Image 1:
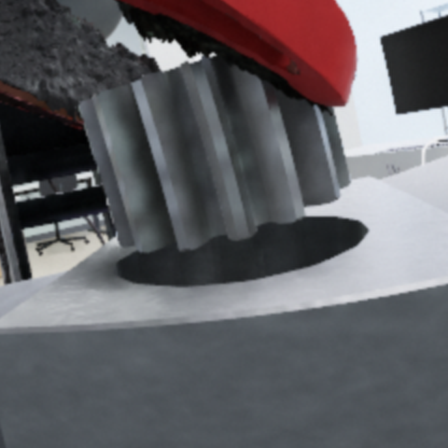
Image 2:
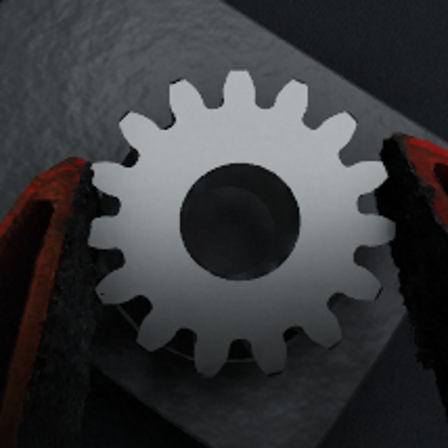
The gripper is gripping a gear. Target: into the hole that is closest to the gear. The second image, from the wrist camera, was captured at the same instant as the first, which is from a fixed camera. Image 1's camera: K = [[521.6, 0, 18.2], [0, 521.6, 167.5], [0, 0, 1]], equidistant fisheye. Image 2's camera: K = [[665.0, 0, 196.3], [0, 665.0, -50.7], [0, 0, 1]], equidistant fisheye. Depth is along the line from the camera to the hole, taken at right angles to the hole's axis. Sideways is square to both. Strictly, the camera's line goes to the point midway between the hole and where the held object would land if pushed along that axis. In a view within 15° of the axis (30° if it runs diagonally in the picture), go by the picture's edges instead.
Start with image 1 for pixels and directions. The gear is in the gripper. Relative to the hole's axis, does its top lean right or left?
Left
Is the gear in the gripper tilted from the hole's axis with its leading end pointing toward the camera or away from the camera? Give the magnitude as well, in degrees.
Away, 4 degrees
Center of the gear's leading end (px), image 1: (234, 209)
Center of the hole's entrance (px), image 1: (240, 245)
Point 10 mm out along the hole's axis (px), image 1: (232, 189)
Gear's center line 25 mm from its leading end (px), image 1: (194, 70)
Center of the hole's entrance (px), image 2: (225, 235)
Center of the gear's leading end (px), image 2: (228, 231)
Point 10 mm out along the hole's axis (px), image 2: (229, 225)
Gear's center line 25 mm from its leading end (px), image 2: (240, 221)
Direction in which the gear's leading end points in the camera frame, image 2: [-0.01, 0.46, 0.89]
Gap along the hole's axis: 6.6 mm
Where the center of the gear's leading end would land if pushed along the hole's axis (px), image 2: (226, 236)
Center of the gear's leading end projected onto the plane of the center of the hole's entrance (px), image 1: (239, 246)
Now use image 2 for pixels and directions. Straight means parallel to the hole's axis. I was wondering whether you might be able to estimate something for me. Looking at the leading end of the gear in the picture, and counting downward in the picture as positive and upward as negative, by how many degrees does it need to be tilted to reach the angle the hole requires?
+6°
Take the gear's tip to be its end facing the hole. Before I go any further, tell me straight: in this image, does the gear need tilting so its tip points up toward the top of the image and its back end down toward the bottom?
No
